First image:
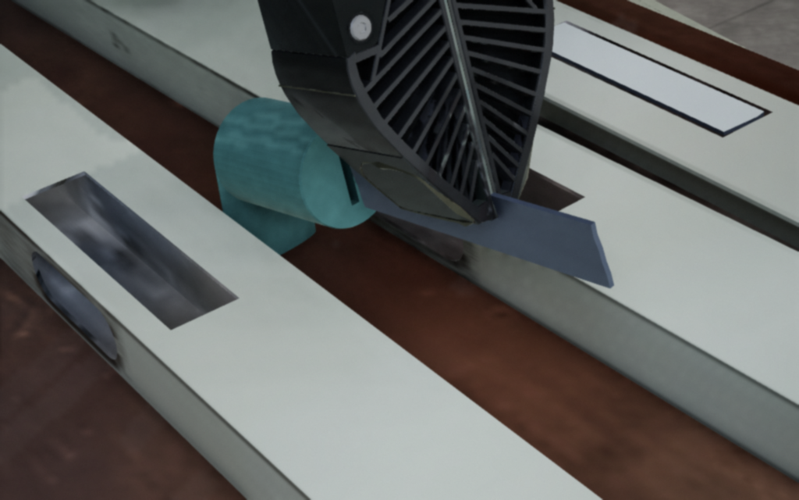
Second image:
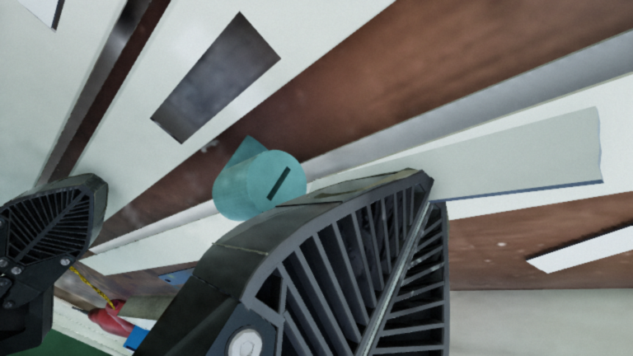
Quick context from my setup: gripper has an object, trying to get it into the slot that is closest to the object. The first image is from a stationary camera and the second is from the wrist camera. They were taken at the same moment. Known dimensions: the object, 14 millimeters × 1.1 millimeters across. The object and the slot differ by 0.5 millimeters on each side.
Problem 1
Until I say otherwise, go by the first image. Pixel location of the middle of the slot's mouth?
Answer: (347, 173)
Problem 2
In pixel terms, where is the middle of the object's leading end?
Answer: (356, 178)
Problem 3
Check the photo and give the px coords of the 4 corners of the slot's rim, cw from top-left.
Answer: (335, 144), (343, 140), (359, 201), (351, 205)
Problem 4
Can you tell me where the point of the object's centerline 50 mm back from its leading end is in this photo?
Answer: (509, 226)
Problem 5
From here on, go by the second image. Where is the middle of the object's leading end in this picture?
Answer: (307, 198)
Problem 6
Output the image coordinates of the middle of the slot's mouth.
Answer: (279, 183)
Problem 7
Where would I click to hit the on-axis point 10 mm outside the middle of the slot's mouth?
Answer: (293, 179)
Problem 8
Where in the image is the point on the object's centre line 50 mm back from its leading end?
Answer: (444, 172)
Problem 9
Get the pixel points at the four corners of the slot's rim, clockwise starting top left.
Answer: (286, 166), (290, 169), (270, 201), (266, 197)
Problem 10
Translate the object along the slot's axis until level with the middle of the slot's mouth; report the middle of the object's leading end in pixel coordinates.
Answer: (286, 202)
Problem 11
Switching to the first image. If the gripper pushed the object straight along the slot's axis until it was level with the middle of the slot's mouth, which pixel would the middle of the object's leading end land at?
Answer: (320, 169)
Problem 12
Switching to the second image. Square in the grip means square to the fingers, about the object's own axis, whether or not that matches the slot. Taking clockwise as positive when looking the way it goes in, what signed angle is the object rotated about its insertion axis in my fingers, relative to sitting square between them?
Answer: -9.2°
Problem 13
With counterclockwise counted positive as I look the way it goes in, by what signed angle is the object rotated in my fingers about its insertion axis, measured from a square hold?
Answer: 9.2°
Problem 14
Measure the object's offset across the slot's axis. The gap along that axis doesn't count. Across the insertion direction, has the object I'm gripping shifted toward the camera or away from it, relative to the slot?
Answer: It has shifted away from the camera.
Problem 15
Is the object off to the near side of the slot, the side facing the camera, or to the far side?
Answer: far
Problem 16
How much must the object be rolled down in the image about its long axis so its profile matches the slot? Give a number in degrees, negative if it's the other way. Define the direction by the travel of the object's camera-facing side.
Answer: -8.0
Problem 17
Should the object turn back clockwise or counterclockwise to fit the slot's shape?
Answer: clockwise
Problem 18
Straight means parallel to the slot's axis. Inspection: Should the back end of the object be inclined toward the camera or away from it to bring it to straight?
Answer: The back end should be inclined 1.5° toward the camera.
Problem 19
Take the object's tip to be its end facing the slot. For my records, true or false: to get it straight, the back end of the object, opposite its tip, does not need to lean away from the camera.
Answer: True
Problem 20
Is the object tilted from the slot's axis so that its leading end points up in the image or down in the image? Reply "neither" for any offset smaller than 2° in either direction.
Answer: neither
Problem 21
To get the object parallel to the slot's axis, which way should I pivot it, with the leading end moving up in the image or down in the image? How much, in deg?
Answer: up, 1.0°
